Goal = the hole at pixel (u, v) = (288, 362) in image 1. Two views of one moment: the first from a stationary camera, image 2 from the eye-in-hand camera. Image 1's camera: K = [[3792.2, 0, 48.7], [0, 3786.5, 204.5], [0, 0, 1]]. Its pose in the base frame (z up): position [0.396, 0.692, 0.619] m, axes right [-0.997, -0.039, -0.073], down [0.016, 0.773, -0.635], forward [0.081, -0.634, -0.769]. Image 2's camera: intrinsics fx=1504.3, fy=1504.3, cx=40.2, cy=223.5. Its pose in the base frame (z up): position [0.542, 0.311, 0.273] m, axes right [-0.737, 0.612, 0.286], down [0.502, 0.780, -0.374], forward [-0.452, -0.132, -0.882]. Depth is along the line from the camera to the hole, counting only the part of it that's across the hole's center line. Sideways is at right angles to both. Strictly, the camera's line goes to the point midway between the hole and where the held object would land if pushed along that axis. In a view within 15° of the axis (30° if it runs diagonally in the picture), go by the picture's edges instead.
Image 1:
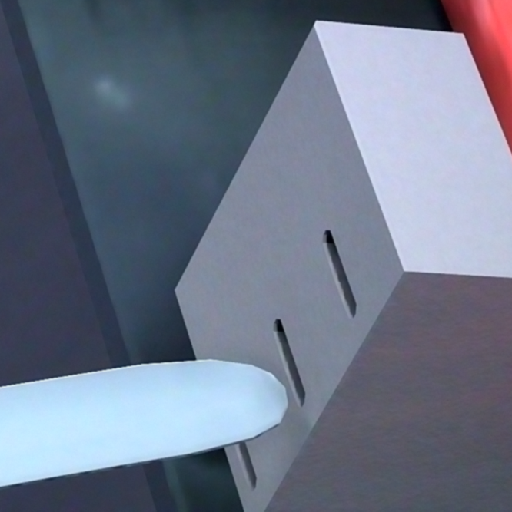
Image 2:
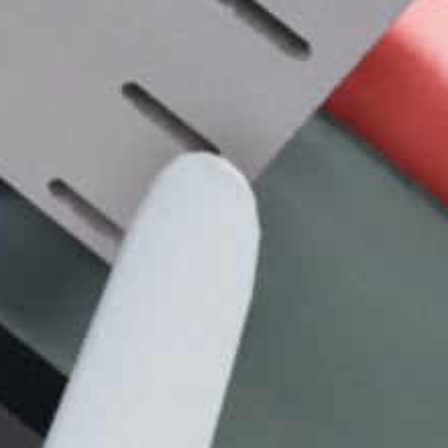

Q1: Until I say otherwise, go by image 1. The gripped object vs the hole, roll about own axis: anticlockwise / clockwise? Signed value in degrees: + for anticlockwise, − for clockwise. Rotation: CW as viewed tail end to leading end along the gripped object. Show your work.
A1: Across its leading end, its midline runs from (272, 373) to (293, 409)
Matched to the hole, that would run from (272, 373) to (293, 410)
So it's rolled about 1° anticlockwise
Answer: 1
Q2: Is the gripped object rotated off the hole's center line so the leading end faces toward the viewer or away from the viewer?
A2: away
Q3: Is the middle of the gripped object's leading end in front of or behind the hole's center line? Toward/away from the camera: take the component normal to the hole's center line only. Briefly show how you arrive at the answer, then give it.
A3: Image 1: leading end at (282, 391), hole at (288, 362)
Image 2: leading end at (221, 163), hole at (170, 124)
Let g be the gap along the axis, d the offset away from image 1's camera, and s the offset downward in image 1
s ≈ 5.2 mm
In image 1 it looks 0.8 mm out along the axis: 0.9 g + 0.44 d = 0.8
In image 2 it looks 10.0 mm across the axis (right is positive): -0.67 d + 0.74 s = 10.0
Solving: g = 5.4 mm, d = -9.2 mm
Answer: in front
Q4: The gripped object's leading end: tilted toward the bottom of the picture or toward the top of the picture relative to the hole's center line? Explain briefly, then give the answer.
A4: Leading end at (282, 391)
30 mm back along its center line: (134, 416)
If it were straight, that would be at (128, 384)
The difference has a component of 31.6 px toward the bottom of the picture
At about 5.74 px/mm, that's 31.6 / 5.74 = 5.5 mm
Its tail end leans asin(5.5 / 30) = 11° that way, so its leading end points toward the top of the picture
Answer: up
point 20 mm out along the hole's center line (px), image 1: (188, 357)
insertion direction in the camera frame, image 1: [0.92, 0.06, 0.38]
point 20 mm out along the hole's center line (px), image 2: (126, 180)
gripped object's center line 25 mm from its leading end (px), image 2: (188, 267)
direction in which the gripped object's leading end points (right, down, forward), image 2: [0.28, -0.62, 0.73]
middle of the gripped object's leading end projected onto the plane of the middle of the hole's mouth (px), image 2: (231, 148)
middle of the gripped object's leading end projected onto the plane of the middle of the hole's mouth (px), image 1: (310, 392)
